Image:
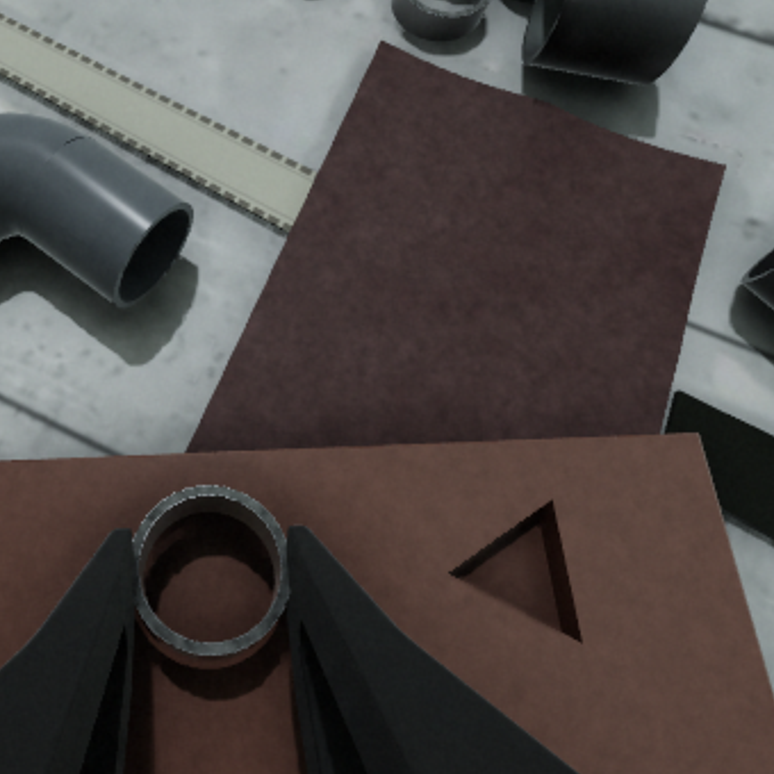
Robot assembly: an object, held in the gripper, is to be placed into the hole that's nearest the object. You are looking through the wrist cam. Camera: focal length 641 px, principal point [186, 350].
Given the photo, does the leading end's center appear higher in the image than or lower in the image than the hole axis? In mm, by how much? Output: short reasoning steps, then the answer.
Leading end at [209, 577], hole at [207, 582]
Gap along the axis ≈ 2.9 mm
Pushed straight in, it lands at [209, 576]
Its miss has a component of 5.7 px up in the image
Scale that way ≈ 5.71 px/mm
Offset = 5.7 / 5.71 = 1.0 mm
Final answer: Higher, 1.0 mm

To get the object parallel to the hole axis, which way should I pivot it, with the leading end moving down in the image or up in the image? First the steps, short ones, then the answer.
Leading end at [209, 577]
10 mm back along its center line: [209, 566]
If it were straight, that would be at [209, 578]
The difference has a component of 12.1 px up in the image
At about 6.31 px/mm, that's 12.1 / 6.31 = 1.9 mm
Its tail end leans asin(1.9 / 10) = 11° that way, so its leading end points down in the image
Final answer: Up

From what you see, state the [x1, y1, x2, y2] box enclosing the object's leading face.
[134, 502, 284, 660]

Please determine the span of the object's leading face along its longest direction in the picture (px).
158 px

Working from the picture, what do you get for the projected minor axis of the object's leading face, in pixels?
150 px

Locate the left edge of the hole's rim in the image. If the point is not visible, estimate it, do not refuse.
[129, 582]

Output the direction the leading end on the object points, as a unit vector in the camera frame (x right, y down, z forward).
[0.02, 0.49, 0.87]

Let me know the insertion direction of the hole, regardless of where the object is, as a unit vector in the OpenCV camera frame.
[0.03, 0.31, 0.95]
